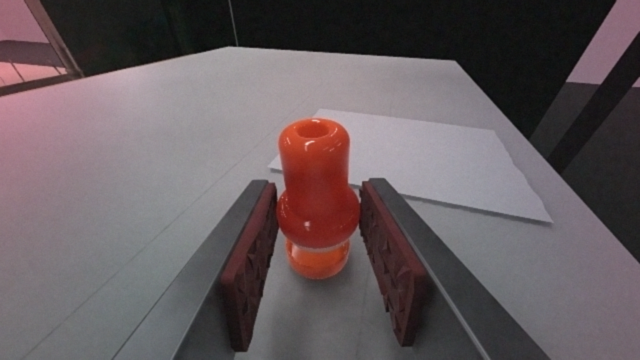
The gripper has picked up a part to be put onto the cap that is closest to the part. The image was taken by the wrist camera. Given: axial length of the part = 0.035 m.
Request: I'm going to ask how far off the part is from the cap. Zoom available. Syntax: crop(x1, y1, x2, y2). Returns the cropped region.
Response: crop(120, 60, 410, 350)
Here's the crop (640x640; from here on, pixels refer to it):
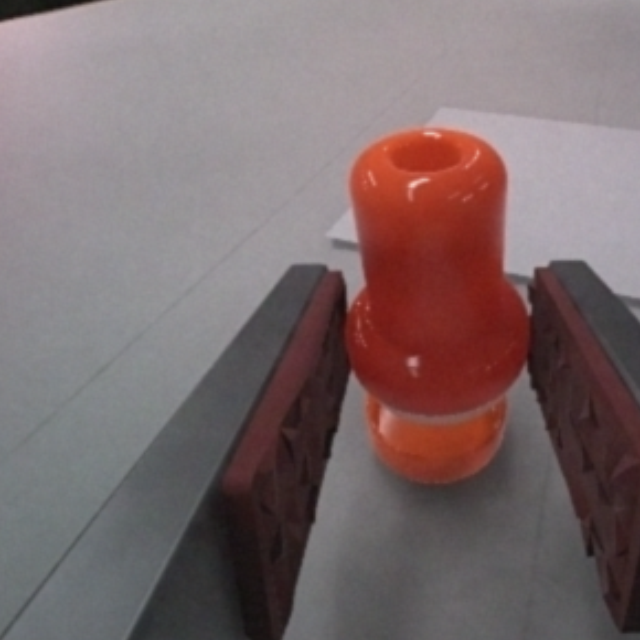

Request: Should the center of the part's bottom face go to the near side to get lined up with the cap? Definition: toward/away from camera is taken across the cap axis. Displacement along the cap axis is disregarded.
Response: no

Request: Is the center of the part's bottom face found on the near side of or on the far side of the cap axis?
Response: near side

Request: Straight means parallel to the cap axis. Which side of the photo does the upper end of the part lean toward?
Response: The left.

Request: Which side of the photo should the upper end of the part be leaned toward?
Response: The right.

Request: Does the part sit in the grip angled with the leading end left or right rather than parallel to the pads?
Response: right

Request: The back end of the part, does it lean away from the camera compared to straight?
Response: No

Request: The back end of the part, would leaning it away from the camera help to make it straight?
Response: Yes
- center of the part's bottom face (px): (439, 365)
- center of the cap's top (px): (436, 397)
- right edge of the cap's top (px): (507, 398)
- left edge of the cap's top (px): (365, 396)
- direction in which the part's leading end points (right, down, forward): [0.04, 0.78, 0.63]
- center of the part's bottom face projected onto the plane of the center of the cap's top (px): (439, 424)
